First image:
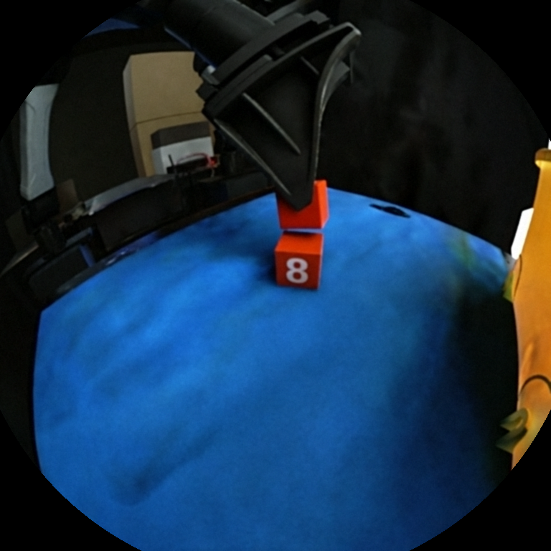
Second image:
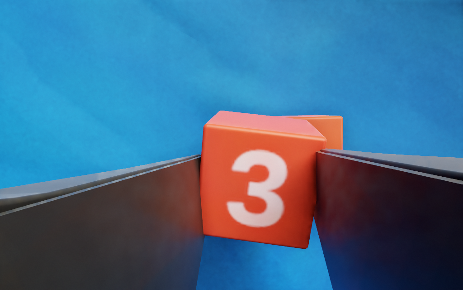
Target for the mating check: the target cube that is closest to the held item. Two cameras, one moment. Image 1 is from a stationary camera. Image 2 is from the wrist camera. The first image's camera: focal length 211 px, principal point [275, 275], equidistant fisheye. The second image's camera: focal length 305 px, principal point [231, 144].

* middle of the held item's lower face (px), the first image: [305, 223]
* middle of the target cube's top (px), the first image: [300, 240]
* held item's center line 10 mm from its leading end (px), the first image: [304, 210]
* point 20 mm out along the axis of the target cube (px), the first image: [300, 213]
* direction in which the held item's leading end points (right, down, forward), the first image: [0.14, 0.86, 0.48]
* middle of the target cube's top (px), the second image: [302, 158]
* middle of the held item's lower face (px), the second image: [257, 157]
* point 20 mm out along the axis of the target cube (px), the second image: [320, 168]
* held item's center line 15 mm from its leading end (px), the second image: [257, 171]
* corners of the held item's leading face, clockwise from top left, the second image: [218, 109], [308, 119], [294, 203], [211, 193]
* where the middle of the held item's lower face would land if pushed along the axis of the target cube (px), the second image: [255, 155]
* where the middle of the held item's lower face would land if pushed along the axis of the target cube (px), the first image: [305, 230]
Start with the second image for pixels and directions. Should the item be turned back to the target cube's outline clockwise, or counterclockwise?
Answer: counterclockwise
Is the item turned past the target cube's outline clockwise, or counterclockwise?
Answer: clockwise
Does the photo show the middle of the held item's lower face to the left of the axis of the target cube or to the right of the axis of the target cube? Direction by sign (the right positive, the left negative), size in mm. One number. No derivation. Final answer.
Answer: -17.1
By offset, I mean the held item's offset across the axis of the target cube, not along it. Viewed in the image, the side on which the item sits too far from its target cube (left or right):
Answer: Left
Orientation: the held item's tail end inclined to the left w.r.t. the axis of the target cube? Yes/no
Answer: yes
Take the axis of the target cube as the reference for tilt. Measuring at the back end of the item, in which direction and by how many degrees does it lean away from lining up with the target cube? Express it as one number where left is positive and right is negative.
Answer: +7.0°
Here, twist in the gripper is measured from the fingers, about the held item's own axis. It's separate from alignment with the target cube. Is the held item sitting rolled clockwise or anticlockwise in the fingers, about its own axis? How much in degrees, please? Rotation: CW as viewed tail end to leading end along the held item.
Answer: 10.5 deg clockwise
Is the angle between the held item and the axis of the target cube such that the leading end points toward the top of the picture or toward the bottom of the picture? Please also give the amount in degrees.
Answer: 6.5 deg up
